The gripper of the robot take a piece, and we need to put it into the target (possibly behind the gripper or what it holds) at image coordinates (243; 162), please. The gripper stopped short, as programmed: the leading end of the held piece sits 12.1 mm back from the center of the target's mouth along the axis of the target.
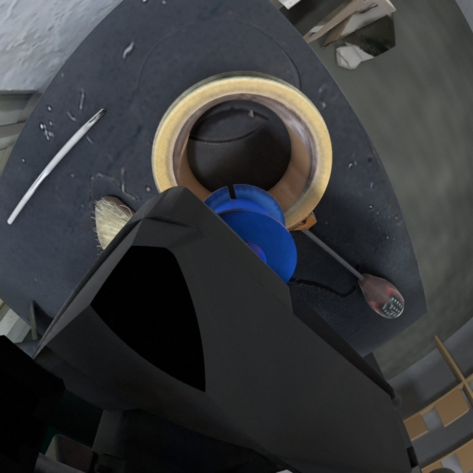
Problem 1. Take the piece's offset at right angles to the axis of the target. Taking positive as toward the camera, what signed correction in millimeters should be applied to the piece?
+33.1 mm
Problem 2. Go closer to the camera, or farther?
Closer.
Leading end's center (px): (240, 227)
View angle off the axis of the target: 11°
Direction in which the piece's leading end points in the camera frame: [0.01, -0.50, 0.87]
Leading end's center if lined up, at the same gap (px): (245, 167)
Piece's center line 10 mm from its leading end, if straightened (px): (241, 235)
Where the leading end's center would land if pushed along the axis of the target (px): (239, 218)
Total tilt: 3°
